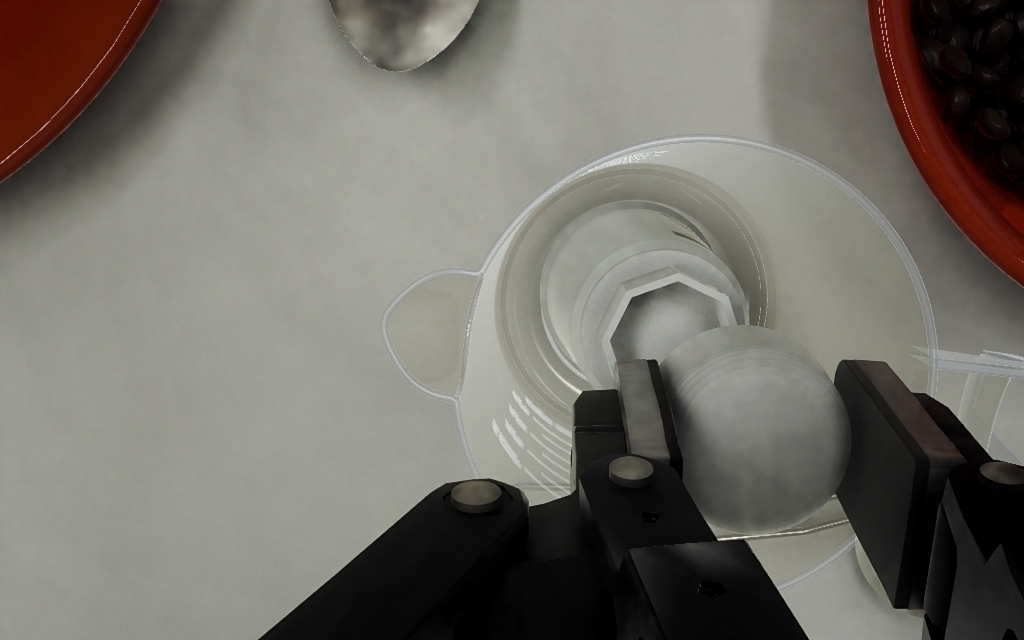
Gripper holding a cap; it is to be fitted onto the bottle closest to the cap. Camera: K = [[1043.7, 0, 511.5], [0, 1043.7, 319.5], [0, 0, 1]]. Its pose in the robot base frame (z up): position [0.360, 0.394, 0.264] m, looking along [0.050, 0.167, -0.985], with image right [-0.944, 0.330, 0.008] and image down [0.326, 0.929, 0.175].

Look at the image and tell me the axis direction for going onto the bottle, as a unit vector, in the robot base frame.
[0.00, 0.00, -1.00]

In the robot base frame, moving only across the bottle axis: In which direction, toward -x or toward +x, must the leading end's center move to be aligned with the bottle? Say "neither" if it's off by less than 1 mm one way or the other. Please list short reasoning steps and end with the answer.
Move to the right ≈ -6.9 mm, along [-0.94, 0.33, 0.00]
Move toward the bottom of the picture ≈ -8.0 mm, along [0.33, 0.94, 0.00]
x: -6.9 × -0.94 + -8.0 × 0.33 = 3.8 mm
So: +x

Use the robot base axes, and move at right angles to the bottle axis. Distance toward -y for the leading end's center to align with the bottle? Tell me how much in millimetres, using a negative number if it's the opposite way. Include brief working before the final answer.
Move to the right ≈ -6.9 mm, along [-0.94, 0.33, 0.00]
Move toward the bottom of the picture ≈ -8.0 mm, along [0.33, 0.94, 0.00]
y: -6.9 × 0.33 + -8.0 × 0.94 = -9.8 mm
So: 9.8

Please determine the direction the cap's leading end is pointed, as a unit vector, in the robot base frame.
[-0.02, 0.05, -1.00]

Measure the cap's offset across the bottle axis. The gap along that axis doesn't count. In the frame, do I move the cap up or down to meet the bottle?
up

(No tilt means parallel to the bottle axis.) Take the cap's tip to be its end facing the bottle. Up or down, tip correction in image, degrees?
Up 2°

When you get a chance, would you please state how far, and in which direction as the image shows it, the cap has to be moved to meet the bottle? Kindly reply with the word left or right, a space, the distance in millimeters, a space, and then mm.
left 6.9 mm

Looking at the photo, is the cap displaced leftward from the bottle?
No
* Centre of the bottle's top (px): (673, 343)
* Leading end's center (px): (738, 422)
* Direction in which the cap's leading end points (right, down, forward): [0.03, -0.13, 0.99]

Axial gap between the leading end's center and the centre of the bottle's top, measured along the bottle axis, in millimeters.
Hard to tell from nearly end-on: roughly 8 to 28 mm. A side view would settle it.
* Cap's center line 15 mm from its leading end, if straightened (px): (761, 450)
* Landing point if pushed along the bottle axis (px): (708, 385)
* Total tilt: 3 degrees
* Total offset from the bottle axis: 10.6 mm
